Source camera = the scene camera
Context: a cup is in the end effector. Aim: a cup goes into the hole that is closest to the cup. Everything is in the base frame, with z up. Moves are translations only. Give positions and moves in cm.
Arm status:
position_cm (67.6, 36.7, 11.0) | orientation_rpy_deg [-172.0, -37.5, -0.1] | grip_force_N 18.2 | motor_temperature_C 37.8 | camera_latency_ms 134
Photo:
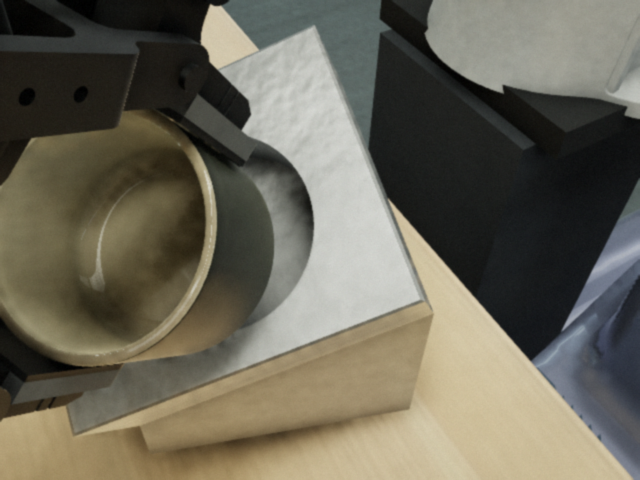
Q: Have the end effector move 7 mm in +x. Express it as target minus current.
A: (0.7, 0.0, 0.0)
